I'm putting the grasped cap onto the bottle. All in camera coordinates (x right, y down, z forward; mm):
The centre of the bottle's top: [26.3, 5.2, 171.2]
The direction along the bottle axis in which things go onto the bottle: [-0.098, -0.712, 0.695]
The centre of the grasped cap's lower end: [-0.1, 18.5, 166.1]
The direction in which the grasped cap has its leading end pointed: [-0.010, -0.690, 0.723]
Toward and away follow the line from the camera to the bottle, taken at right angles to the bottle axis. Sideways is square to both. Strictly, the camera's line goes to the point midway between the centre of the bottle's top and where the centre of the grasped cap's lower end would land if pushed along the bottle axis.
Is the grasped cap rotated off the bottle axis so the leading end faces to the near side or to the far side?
far side

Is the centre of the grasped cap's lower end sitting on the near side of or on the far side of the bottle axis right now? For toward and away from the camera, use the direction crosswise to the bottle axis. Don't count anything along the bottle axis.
far side

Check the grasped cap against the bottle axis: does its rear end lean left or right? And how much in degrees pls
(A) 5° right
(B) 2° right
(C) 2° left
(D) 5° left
D

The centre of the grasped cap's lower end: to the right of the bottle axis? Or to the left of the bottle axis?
left
